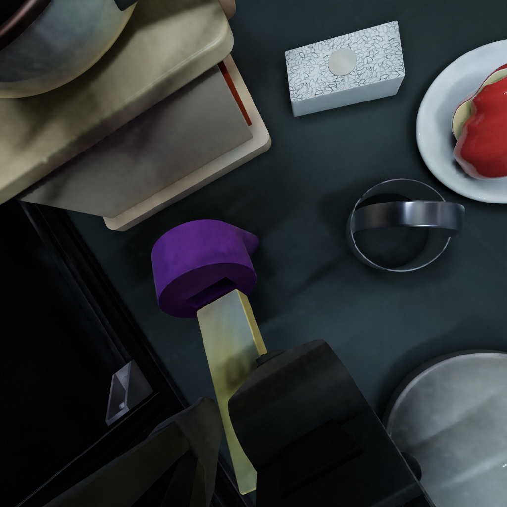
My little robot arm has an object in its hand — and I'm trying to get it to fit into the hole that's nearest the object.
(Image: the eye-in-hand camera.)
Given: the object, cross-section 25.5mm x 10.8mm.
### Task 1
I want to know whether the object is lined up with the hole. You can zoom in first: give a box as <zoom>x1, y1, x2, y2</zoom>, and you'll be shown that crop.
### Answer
<zoom>140, 220, 310, 390</zoom>
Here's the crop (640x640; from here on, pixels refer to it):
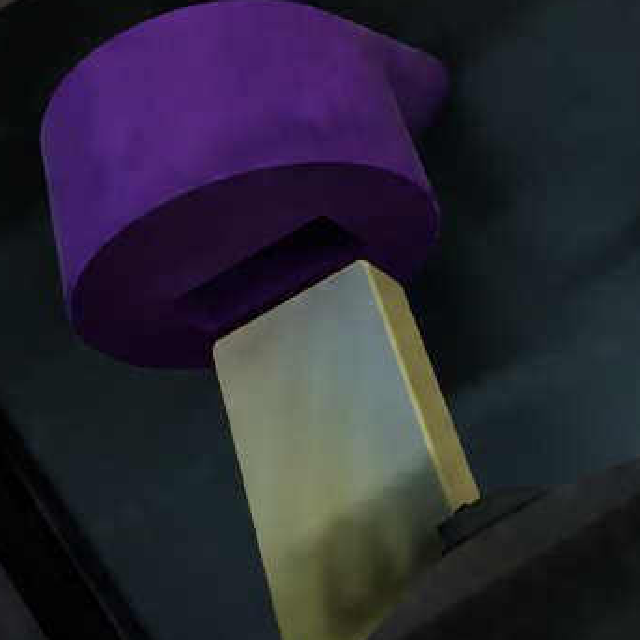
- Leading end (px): [305, 311]
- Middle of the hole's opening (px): [263, 276]
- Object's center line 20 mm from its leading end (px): [346, 444]
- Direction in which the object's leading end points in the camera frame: [-0.33, -0.76, 0.56]
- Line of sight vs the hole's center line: 61°
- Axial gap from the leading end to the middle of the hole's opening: 5 mm
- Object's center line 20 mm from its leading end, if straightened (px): [346, 445]
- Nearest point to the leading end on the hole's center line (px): [273, 309]
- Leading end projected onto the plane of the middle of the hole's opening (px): [296, 278]

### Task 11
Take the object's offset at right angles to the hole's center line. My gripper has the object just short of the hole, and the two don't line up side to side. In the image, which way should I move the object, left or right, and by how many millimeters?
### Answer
Left, 4 mm

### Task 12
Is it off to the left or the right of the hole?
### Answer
right

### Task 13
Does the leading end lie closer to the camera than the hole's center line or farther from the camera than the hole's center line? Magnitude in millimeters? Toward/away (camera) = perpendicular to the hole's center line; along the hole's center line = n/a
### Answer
3 mm farther

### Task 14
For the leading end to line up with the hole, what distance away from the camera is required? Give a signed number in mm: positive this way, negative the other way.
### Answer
-3

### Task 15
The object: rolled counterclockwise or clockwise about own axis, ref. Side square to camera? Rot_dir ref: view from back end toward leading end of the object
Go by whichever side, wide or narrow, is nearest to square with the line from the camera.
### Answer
Counterclockwise

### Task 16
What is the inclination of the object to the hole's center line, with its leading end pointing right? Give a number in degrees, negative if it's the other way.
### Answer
0
